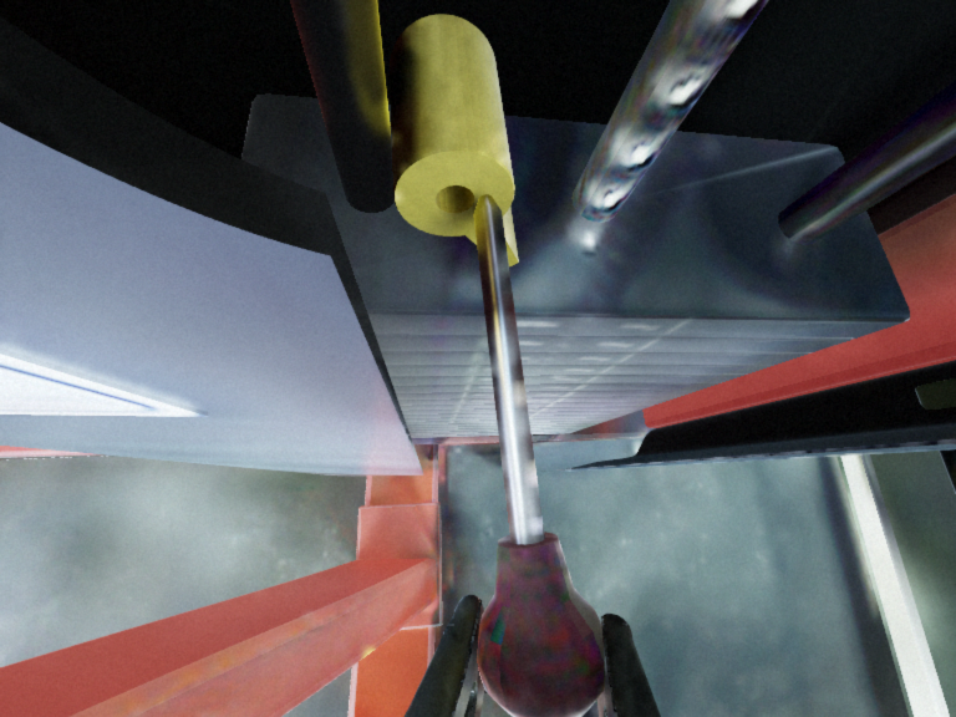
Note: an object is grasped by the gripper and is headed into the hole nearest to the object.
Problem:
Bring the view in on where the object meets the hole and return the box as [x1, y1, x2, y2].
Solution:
[420, 120, 600, 300]
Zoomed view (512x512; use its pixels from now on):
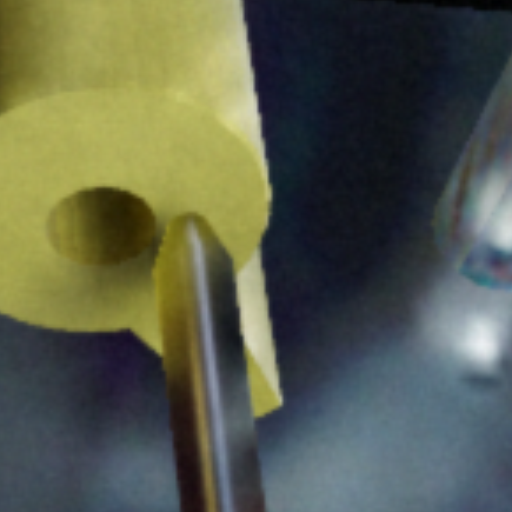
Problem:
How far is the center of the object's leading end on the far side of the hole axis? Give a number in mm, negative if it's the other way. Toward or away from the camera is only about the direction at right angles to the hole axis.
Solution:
0
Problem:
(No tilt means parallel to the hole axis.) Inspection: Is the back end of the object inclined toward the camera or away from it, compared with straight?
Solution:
The back end is inclined 5.0° away from the camera.
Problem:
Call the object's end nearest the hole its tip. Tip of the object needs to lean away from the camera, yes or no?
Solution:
Yes
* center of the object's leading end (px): (187, 225)
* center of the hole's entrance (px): (100, 228)
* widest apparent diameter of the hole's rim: 112 px
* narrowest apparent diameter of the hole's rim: 78 px
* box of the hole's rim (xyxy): [44, 186, 156, 266]
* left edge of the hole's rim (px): (45, 234)
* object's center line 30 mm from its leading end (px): (222, 509)
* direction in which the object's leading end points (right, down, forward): [-0.10, -0.97, 0.21]
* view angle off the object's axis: 54.8°
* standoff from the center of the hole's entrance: 1 mm
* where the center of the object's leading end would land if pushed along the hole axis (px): (186, 215)
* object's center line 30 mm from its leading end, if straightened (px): (220, 497)
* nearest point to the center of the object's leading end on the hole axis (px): (101, 237)
